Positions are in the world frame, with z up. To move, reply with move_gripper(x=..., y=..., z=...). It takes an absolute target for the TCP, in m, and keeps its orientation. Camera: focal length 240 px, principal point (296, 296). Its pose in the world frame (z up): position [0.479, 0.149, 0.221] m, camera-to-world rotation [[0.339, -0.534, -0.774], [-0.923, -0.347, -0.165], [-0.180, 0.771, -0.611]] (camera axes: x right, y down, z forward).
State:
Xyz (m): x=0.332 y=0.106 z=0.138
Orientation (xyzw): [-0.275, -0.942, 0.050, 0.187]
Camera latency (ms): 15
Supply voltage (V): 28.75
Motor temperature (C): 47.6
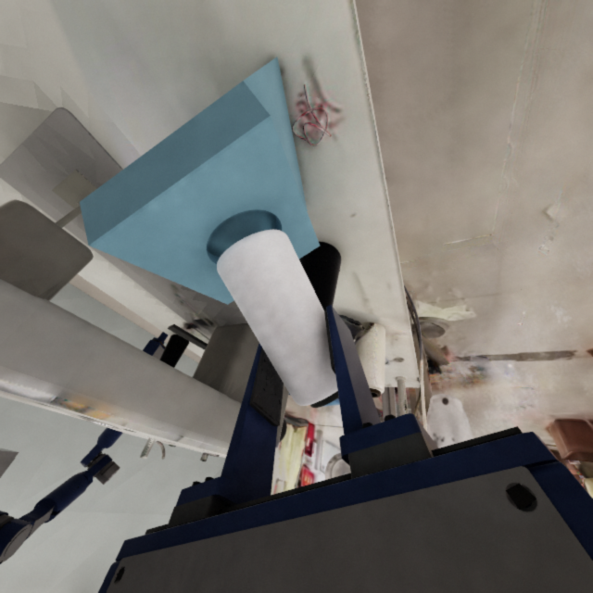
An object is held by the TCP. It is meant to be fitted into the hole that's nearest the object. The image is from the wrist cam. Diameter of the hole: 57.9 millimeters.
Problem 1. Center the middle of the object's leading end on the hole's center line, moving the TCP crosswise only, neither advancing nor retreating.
move_gripper(x=0.332, y=0.106, z=0.138)
